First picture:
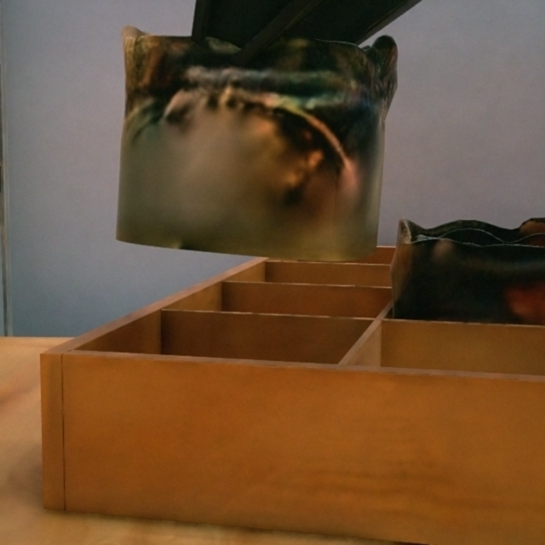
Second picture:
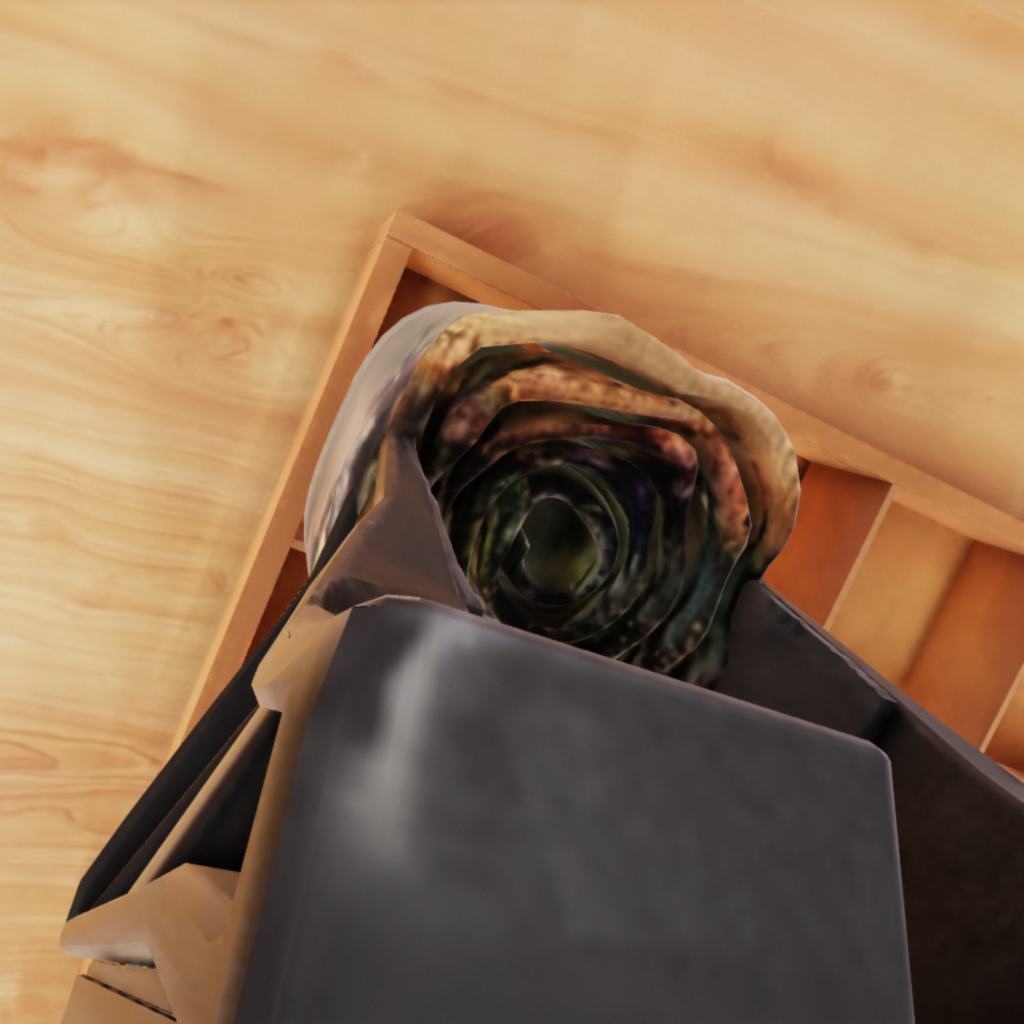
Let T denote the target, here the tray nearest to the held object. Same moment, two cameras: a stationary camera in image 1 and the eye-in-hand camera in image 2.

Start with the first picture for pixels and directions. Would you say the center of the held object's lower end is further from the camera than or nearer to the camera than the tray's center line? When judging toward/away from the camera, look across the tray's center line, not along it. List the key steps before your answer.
The first picture: leading end at (250, 246), tray at (235, 334)
The second picture: leading end at (489, 489), tray at (492, 454)
Let g be the gap along the axis, d the offset away from the first picture's camera, and s the offset to the right in the first picture
s ≈ 4.8 mm
In the first picture it looks 28.2 mm out along the axis: 0.98 g + 0.18 d = 28.2
In the second picture it looks 3.8 mm out along the axis: 0.27 g + 0.88 d + 0.39 s = 3.8
Solving: g = 30.1 mm, d = -7.0 mm
Answer: nearer
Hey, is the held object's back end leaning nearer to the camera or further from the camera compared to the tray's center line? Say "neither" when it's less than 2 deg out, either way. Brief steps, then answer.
If it were straight, the held object would be seen about 84° from end-on
It's seen about 85° from end-on
Its back end leans 85 - 84 = 1° further from the camera, so its leading end points nearer to the camera
Answer: neither
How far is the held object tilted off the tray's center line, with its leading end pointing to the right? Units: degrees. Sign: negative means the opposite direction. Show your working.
Leading end at (250, 246)
50 mm back along its center line: (260, 88)
If it were straight, that would be at (251, 87)
The difference has a component of 9.7 px to the right
At about 3.18 px/mm, that's 9.7 / 3.18 = 3.1 mm
Its back end leans asin(3.1 / 50) = 4° that way, so its leading end points to the left
Answer: -4
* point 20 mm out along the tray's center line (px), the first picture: (235, 274)
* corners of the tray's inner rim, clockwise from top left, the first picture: (69, 351), (160, 309), (375, 319), (335, 366)
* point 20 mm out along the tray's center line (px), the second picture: (510, 466)
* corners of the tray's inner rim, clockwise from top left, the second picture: (411, 246), (677, 376), (561, 634), (292, 539)
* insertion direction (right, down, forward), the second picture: [-0.25, -0.21, 0.94]
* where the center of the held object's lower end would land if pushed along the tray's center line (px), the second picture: (464, 468)
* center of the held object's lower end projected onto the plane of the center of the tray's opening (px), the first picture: (250, 338)
